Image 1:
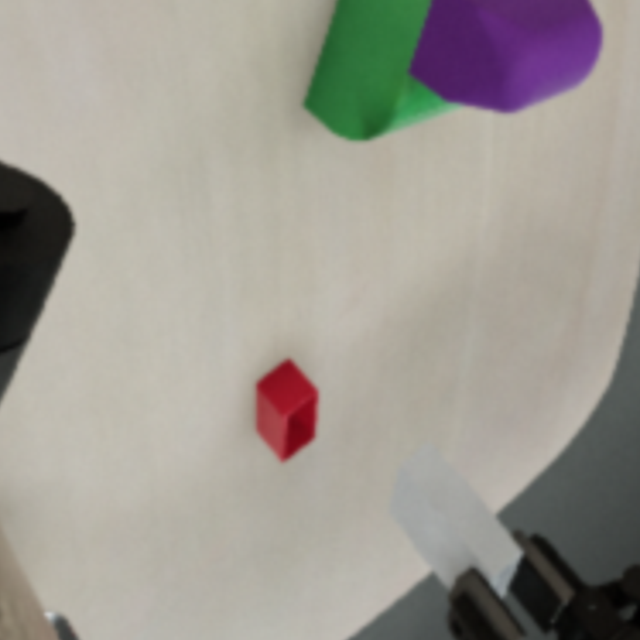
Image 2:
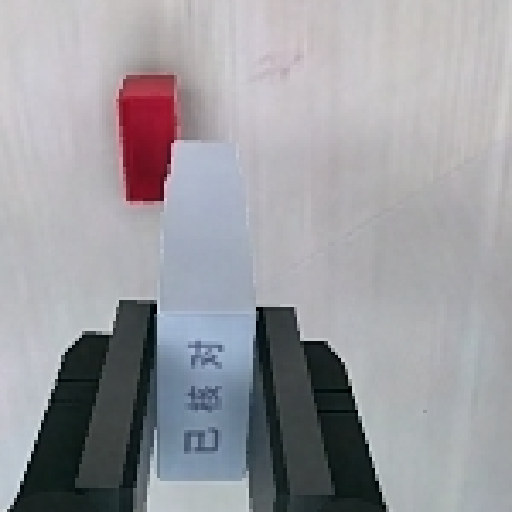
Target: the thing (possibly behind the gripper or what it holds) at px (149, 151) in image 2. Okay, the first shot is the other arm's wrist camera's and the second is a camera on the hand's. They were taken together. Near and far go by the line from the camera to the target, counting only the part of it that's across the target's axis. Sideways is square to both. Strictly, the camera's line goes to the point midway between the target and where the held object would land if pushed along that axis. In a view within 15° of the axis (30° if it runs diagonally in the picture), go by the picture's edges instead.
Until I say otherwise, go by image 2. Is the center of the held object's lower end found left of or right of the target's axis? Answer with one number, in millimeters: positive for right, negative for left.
+16
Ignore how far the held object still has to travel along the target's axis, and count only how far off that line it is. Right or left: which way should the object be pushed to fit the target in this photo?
It should be pushed to the left.
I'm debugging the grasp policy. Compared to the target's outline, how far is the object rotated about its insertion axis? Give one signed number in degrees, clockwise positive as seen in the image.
3°
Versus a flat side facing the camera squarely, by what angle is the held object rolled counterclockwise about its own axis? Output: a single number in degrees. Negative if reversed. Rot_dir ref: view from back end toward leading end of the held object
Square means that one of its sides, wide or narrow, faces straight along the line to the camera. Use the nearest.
-2
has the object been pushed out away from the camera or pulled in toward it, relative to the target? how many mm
pulled in toward the camera, 10 mm
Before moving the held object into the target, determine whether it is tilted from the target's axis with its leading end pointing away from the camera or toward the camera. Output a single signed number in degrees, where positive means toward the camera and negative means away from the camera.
0
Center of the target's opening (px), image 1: (300, 427)
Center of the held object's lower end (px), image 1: (408, 477)
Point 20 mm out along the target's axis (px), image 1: (327, 459)
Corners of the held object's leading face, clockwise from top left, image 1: (399, 464), (429, 440), (417, 489), (387, 512)
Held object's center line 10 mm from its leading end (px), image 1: (422, 494)
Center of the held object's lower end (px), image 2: (203, 207)
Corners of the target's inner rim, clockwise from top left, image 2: (120, 99), (171, 97), (177, 199), (128, 201)
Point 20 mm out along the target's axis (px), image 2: (145, 178)
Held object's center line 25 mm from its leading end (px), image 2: (203, 267)
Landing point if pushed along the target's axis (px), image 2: (201, 126)
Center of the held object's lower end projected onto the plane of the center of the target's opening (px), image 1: (333, 391)
